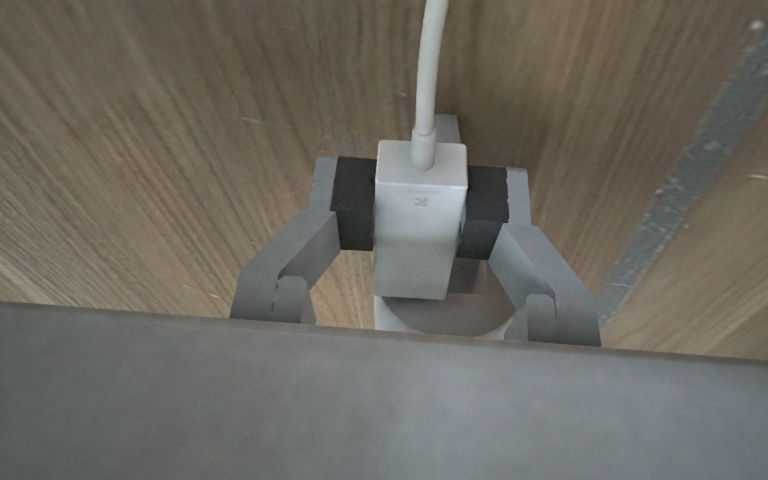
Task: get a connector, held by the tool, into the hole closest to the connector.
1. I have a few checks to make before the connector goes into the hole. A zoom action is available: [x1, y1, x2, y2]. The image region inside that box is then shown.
[220, 50, 550, 380]
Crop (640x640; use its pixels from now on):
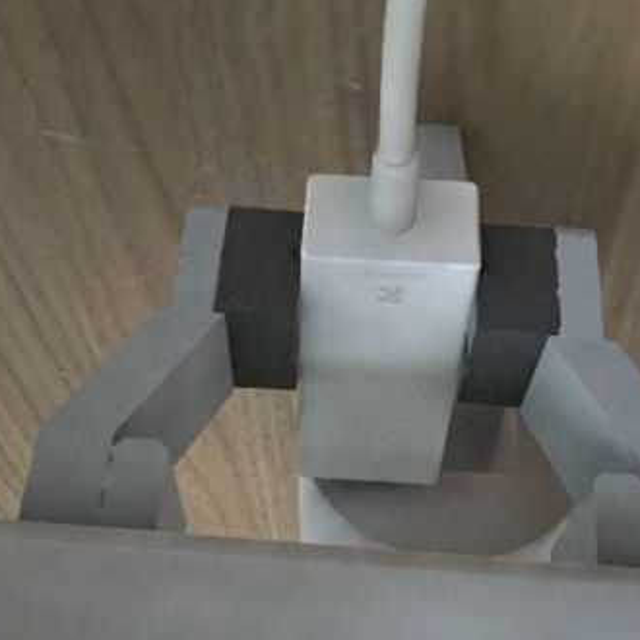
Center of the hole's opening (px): (446, 423)
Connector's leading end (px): (369, 438)
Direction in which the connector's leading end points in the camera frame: [-0.01, 0.58, 0.81]
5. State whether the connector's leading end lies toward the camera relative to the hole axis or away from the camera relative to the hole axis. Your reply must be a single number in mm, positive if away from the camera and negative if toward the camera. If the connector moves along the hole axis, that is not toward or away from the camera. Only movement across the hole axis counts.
-6
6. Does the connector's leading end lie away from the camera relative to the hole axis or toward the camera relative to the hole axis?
Toward
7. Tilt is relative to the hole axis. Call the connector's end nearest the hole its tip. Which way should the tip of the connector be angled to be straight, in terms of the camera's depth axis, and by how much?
Away from the camera, 1.6°
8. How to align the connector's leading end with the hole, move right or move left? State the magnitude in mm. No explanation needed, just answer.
Right, 12 mm
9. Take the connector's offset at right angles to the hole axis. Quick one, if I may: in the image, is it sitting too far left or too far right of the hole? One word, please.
left
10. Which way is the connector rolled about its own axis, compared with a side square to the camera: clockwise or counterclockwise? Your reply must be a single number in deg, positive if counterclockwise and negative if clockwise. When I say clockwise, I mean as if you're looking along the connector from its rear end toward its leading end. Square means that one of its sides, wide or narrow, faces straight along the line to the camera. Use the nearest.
2.4
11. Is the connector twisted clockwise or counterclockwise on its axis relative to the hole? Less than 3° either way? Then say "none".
none
